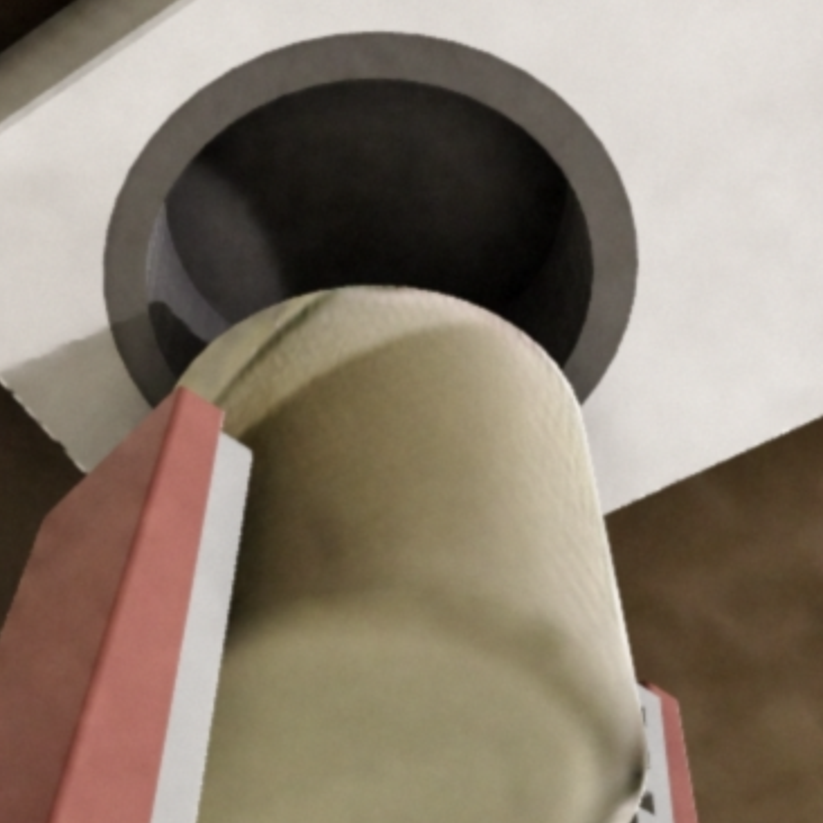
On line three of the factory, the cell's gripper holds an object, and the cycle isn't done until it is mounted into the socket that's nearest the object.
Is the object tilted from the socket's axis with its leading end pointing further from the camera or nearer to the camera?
nearer
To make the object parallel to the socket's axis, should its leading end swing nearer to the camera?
no
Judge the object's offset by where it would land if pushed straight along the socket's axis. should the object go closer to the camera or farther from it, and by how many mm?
closer to the camera, 13.5 mm
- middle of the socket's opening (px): [366, 293]
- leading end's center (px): [368, 456]
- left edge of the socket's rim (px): [146, 303]
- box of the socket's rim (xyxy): [145, 77, 591, 471]
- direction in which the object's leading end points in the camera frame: [0.06, -0.66, 0.75]
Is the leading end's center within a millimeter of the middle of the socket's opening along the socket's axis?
no
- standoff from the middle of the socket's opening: 5.6 mm
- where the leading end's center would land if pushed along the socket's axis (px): [367, 421]
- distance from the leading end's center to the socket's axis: 13.6 mm
